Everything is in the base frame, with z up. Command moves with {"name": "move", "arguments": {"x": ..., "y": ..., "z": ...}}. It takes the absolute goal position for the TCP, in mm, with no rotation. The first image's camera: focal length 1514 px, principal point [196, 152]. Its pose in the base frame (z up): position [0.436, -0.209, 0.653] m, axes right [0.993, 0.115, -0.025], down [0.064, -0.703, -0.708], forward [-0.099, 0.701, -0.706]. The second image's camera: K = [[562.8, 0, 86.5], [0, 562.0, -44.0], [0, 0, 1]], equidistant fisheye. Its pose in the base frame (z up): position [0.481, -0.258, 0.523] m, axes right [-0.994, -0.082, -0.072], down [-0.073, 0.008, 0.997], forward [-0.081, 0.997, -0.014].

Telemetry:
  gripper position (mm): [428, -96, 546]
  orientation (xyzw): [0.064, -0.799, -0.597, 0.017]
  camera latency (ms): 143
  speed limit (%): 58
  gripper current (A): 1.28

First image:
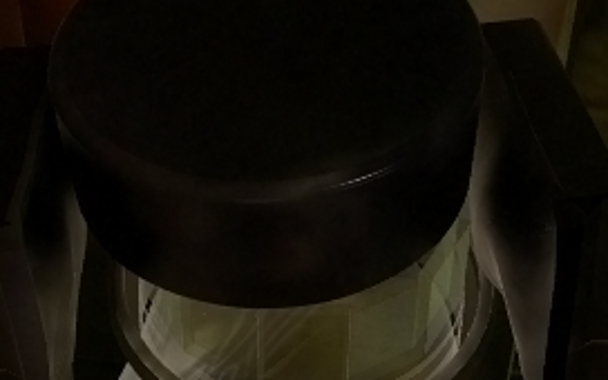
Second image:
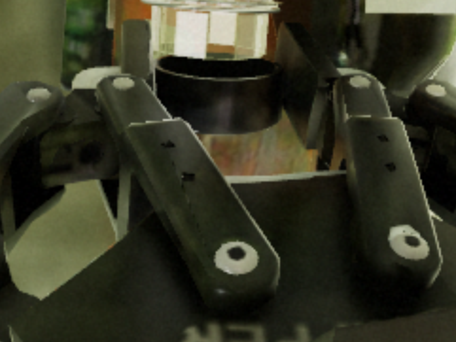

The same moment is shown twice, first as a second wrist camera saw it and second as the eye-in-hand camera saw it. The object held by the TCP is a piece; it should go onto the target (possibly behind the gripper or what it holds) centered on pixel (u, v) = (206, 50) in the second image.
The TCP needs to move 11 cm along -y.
{"name": "move", "arguments": {"x": 428, "y": -206, "z": 546}}
